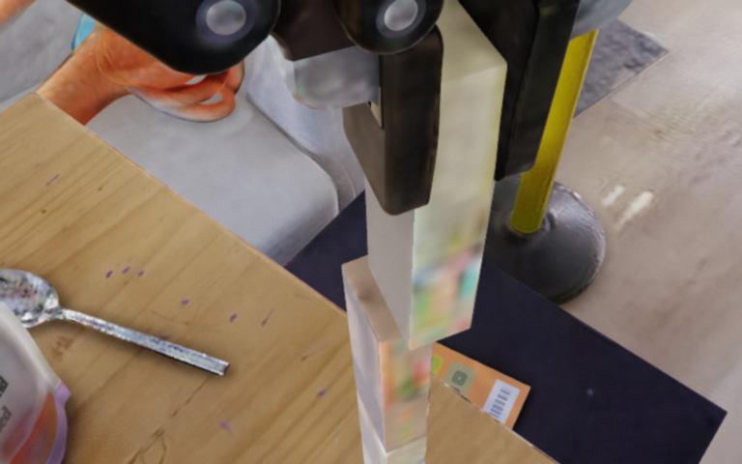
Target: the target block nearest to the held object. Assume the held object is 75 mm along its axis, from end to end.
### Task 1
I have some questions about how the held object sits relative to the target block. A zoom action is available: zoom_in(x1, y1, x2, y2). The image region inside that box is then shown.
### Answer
zoom_in(270, 114, 620, 464)
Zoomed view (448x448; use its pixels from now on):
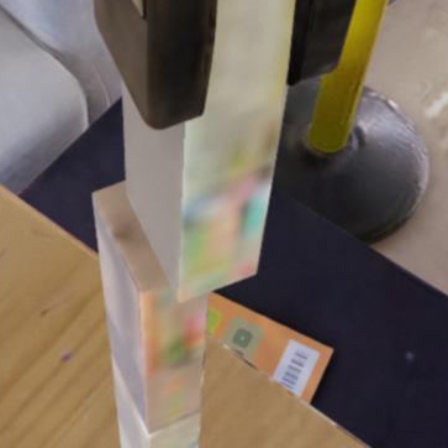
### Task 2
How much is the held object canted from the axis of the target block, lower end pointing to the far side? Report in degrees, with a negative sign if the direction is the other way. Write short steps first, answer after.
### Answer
Lower end at (189, 233)
30 mm back along its center line: (195, 129)
If it were straight, that would be at (193, 132)
The difference has a component of 3.0 px to the far side
At about 5.17 px/mm, that's 3.0 / 5.17 = 0.6 mm
Its top leans asin(0.6 / 30) = 1° that way, so its lower end points to the near side
Answer: -1
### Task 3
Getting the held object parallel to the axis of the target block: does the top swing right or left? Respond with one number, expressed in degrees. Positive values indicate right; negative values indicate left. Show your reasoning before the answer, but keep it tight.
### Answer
Lower end at (189, 233)
30 mm back along its center line: (195, 129)
If it were straight, that would be at (193, 132)
The difference has a component of 1.6 px right
At about 6.48 px/mm, that's 1.6 / 6.48 = 0.2 mm
Its top leans asin(0.2 / 30) = 0° that way
Answer: 0
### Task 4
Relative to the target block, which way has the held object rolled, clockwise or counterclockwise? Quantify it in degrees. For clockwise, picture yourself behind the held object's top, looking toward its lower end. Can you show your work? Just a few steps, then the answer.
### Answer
Across its lower end, its midline runs from (151, 247) to (227, 219)
Matched to the target block, that would run from (151, 247) to (226, 219)
So it's rolled about 1° clockwise
Answer: Clockwise, 1°
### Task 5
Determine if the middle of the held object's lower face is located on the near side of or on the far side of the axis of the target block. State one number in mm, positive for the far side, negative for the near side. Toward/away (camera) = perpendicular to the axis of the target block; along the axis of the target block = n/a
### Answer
-7.3
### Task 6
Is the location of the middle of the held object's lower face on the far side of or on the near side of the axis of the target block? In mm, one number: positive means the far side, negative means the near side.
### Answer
-7.3
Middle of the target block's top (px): (150, 227)
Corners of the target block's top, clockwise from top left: (89, 191), (159, 165), (214, 265), (140, 295)
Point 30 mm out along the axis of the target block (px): (148, 133)
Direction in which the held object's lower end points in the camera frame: [0.02, 0.60, 0.80]
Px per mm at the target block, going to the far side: 4.4
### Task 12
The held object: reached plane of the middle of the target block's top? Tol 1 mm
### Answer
No
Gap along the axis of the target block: 10.0 mm
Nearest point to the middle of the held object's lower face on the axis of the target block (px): (149, 199)
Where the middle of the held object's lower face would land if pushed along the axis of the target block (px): (188, 260)
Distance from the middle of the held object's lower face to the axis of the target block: 10.3 mm
